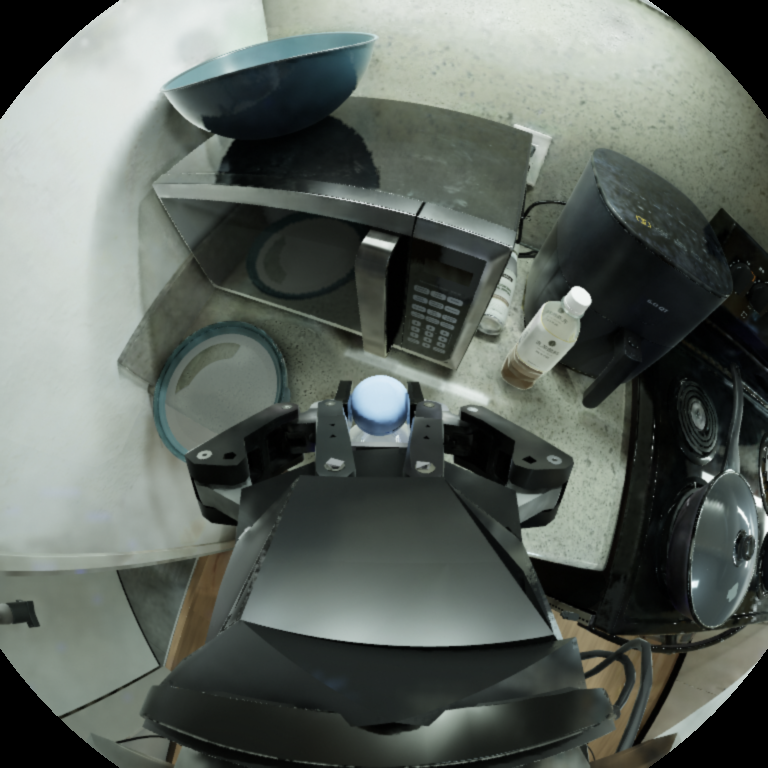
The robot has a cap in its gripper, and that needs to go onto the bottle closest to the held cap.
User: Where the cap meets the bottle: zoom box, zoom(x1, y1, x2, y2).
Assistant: zoom(320, 370, 440, 490)
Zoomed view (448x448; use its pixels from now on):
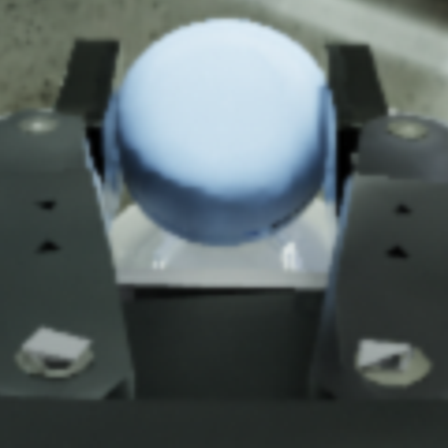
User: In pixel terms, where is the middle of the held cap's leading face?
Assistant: (224, 150)
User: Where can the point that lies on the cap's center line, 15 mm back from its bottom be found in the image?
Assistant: (224, 105)
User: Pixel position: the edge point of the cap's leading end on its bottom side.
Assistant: (224, 249)
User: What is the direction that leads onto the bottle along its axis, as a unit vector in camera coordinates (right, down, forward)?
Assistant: [-0.01, 0.38, 0.93]
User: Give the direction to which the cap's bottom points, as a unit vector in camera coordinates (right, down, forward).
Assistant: [-0.01, 0.51, 0.86]
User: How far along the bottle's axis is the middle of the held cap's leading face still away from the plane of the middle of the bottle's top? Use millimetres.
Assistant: Can't tell exactly from nearly end-on: probably 21 to 44 mm. A side view would settle it.
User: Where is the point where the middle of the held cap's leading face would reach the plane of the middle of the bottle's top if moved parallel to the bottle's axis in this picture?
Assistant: (225, 207)
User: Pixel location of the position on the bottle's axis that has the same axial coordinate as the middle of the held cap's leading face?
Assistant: (224, 228)
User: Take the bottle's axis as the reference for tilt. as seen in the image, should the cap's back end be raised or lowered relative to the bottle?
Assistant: it should be lowered.
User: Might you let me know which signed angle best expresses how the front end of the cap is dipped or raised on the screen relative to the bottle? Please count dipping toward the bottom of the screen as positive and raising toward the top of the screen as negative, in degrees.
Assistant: +9°
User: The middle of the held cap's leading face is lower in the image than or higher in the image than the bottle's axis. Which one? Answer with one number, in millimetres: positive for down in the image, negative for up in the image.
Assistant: -12.3
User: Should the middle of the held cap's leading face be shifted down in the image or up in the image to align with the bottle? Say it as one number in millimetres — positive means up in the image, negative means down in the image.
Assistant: -12.3
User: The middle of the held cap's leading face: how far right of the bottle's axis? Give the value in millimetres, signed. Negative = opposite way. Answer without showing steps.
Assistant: -0.1
